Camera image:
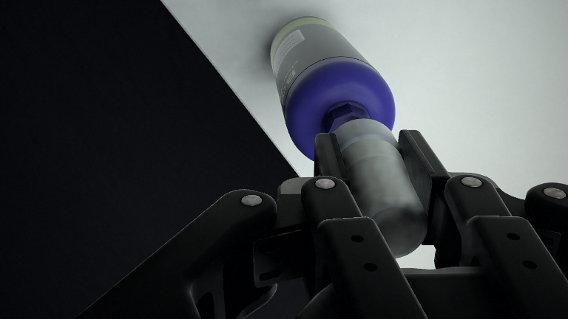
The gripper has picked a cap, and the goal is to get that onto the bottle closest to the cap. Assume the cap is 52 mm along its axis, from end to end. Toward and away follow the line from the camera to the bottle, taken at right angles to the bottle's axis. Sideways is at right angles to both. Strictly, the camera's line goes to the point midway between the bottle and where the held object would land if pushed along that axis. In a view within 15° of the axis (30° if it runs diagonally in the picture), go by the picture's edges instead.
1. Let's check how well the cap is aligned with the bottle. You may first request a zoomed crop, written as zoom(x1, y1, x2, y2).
zoom(210, 60, 430, 280)
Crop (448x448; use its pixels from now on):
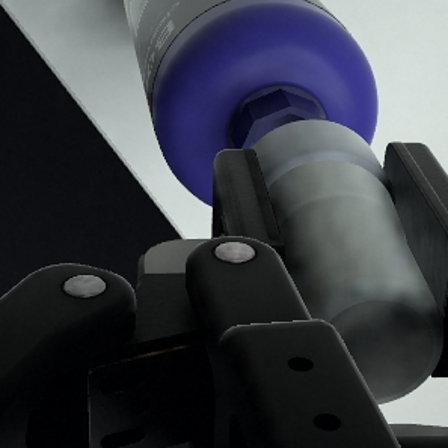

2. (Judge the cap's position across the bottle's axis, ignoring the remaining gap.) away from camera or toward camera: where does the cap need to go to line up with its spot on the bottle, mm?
away from camera, 6.2 mm

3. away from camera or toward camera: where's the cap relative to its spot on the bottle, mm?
toward camera, 6.2 mm

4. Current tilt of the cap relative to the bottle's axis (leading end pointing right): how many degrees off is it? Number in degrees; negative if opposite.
3

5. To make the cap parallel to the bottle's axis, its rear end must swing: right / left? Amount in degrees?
right, 3 degrees
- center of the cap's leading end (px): [307, 186]
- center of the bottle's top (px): [288, 152]
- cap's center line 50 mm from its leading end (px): [371, 345]
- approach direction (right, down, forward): [-0.08, -0.41, 0.91]
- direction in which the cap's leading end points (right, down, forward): [-0.03, -0.42, 0.91]
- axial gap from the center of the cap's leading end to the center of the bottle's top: 29.6 mm
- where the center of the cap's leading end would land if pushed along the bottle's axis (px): [274, 127]
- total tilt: 3 degrees
